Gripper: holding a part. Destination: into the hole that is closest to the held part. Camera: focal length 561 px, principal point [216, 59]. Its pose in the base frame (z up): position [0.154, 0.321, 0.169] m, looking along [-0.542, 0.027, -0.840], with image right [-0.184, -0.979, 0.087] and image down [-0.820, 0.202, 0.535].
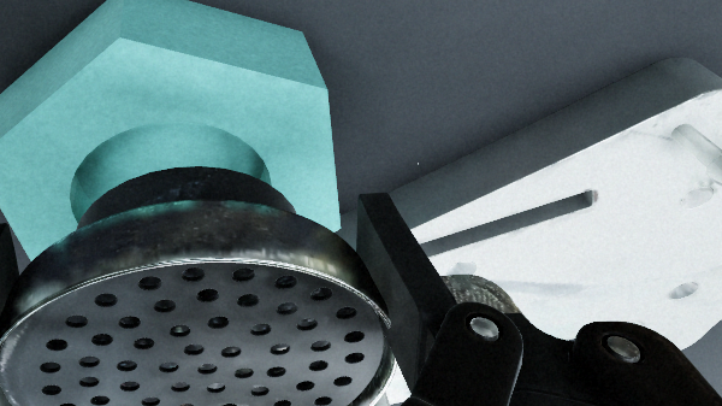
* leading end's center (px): [189, 246]
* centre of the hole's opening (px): [172, 199]
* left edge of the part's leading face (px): [73, 254]
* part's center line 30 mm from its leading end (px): [195, 355]
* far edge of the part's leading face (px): [191, 312]
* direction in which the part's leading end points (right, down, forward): [-0.09, -0.56, 0.83]
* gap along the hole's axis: 31.7 mm
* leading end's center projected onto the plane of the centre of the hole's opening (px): [184, 165]
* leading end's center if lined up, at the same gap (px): [174, 281]
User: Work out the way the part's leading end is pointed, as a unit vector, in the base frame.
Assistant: [0.02, 0.00, -1.00]
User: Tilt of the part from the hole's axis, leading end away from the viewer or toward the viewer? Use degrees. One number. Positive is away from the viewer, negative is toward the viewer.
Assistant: -1
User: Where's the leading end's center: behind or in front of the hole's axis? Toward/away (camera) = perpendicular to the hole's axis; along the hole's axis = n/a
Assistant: in front
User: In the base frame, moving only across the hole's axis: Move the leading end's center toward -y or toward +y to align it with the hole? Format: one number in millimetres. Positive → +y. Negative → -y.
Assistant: 7.1
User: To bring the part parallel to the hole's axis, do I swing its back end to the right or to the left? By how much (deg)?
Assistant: 0°
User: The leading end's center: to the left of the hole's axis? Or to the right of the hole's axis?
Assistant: right
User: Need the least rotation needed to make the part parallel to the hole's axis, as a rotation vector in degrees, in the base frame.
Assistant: [0, 1, 0]
